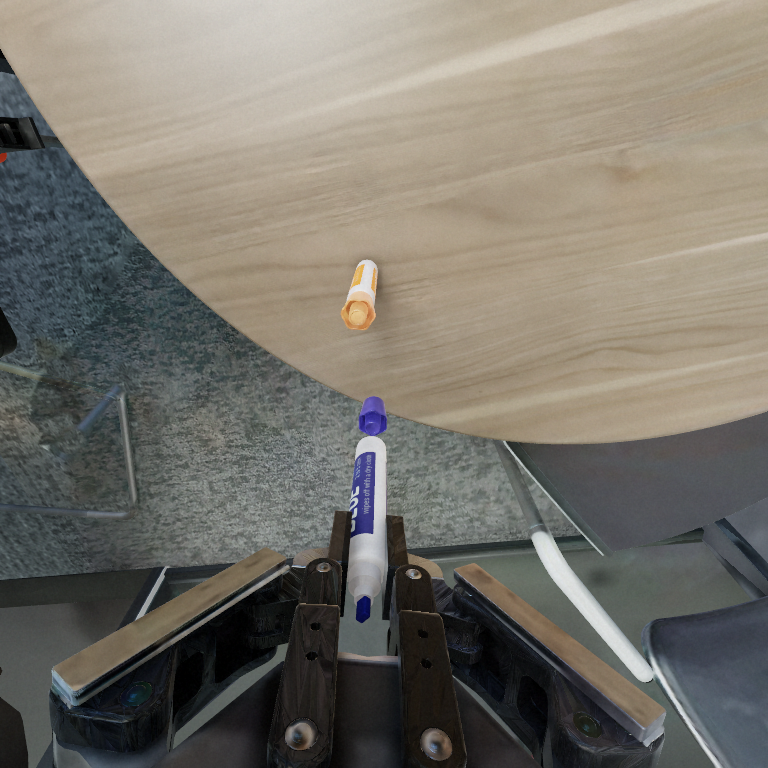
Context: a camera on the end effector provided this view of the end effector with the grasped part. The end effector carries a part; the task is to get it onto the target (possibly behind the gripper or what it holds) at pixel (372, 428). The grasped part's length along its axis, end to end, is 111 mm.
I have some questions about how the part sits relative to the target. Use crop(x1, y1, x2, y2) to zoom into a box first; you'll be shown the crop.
crop(300, 410, 420, 530)
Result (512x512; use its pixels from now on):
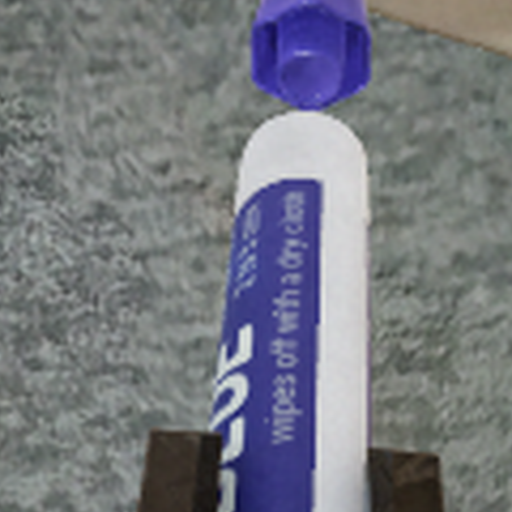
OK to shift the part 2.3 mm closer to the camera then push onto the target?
No. That move goes the wrong way. Swing the part's tail end 5 degrees farther from the camera, pivoting on its leading end. Move the part 2.3 mm farther from the camera. Then slide it straight on.
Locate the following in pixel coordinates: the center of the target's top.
(309, 79)
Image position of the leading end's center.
(304, 165)
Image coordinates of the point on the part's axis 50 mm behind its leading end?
(292, 399)
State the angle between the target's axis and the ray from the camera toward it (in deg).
33 degrees
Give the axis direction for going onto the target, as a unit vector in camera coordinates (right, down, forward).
[0.01, -0.46, 0.89]
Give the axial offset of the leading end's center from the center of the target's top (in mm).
24.8 mm
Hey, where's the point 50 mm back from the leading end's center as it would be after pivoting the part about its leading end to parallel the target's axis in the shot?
(288, 432)
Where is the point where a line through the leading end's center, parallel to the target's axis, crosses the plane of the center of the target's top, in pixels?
(310, 66)
